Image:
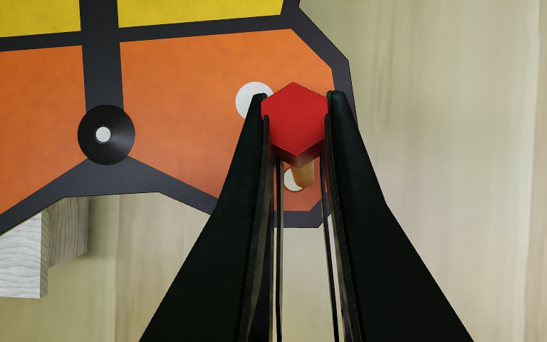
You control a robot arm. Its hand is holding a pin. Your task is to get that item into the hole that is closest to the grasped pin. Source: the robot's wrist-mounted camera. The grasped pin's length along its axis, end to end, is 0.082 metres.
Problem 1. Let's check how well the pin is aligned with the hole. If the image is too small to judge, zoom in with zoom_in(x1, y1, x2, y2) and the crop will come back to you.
zoom_in(250, 120, 350, 220)
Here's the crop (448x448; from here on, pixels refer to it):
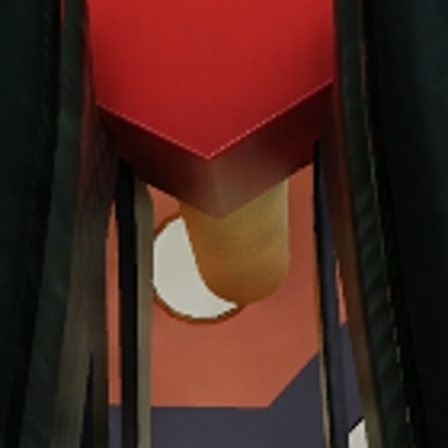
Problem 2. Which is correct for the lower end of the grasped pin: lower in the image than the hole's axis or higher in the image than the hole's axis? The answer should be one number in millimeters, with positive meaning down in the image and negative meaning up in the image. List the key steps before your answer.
Leading end at [243, 262], hole at [201, 266]
Gap along the axis ≈ 3.7 mm
Pushed straight in, it lands at [243, 260]
Its miss has a component of 5.5 px up in the image
Scale that way ≈ 11.16 px/mm
Offset = 5.5 / 11.16 = 0.5 mm
Final answer: -0.5
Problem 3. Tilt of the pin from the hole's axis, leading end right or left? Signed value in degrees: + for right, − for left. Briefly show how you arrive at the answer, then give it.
Leading end at [243, 262]
50 mm back along its center line: [223, 135]
If it were straight, that would be at [244, 285]
The difference has a component of 22.0 px left
At about 15.67 px/mm, that's 22.0 / 15.67 = 1.4 mm
Its tail end leans asin(1.4 / 50) = 2° that way, so its leading end points right
Final answer: +2
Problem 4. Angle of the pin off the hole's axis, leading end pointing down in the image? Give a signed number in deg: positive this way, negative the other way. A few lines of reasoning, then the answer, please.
Leading end at [243, 262]
50 mm back along its center line: [223, 135]
If it were straight, that would be at [244, 285]
The difference has a component of 149.8 px up in the image
At about 15.53 px/mm, that's 149.8 / 15.53 = 9.6 mm
Its tail end leans asin(9.6 / 50) = 11° that way, so its leading end points down in the image
Final answer: +11
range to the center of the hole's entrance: 19.0 cm
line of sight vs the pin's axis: 10 degrees
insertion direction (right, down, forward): [0.06, -0.01, 1.00]
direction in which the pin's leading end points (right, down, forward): [0.09, 0.18, 0.98]
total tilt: 11 degrees
